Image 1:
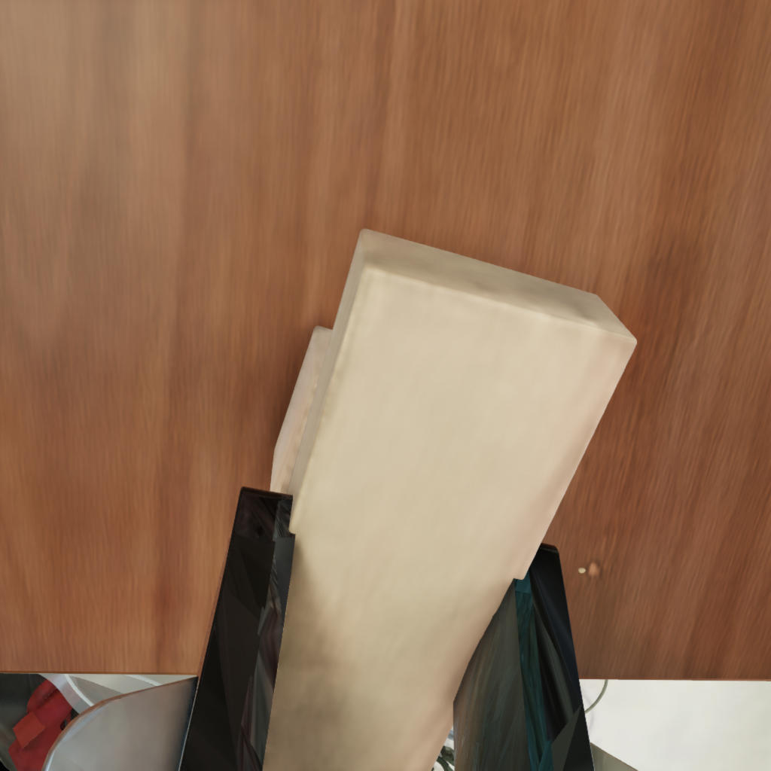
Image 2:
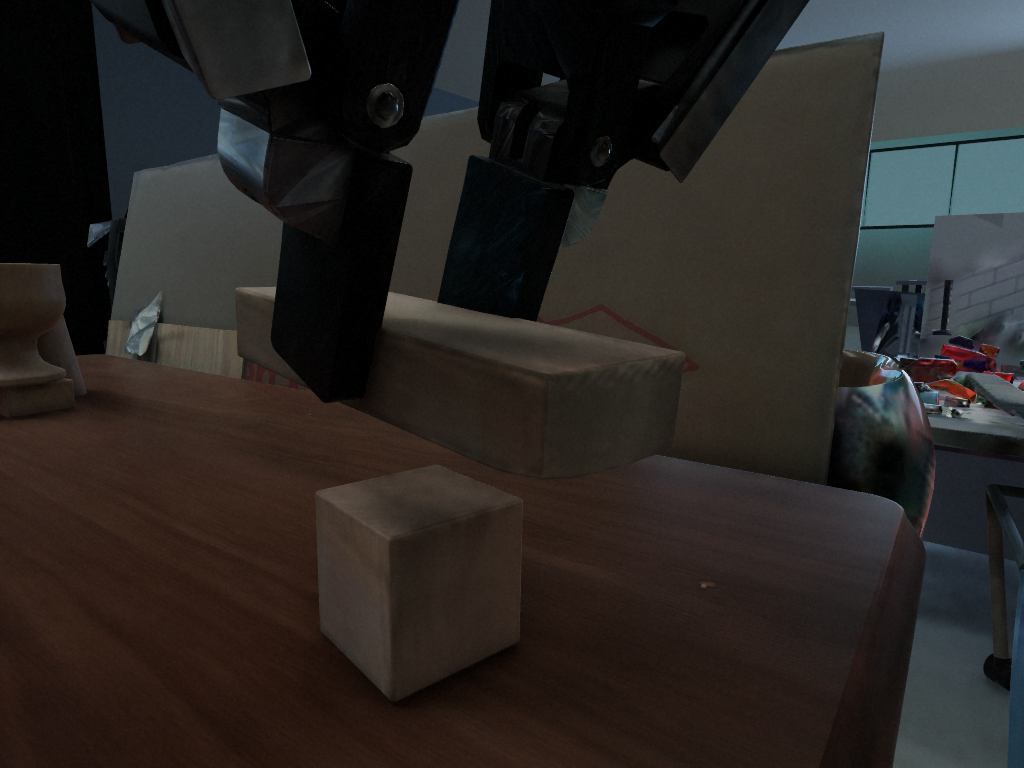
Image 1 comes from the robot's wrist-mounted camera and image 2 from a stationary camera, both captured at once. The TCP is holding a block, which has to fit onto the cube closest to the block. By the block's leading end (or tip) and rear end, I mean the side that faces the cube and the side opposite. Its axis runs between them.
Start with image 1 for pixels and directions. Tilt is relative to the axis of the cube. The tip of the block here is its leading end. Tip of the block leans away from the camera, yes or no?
No
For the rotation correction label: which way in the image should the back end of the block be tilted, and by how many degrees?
Right, 3°
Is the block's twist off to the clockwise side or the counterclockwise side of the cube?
counterclockwise
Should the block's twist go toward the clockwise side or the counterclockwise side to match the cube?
clockwise
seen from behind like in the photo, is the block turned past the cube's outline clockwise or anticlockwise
anticlockwise
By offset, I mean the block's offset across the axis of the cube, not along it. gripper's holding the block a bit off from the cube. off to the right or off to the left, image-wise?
to the left
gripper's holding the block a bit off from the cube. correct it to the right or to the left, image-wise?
to the right
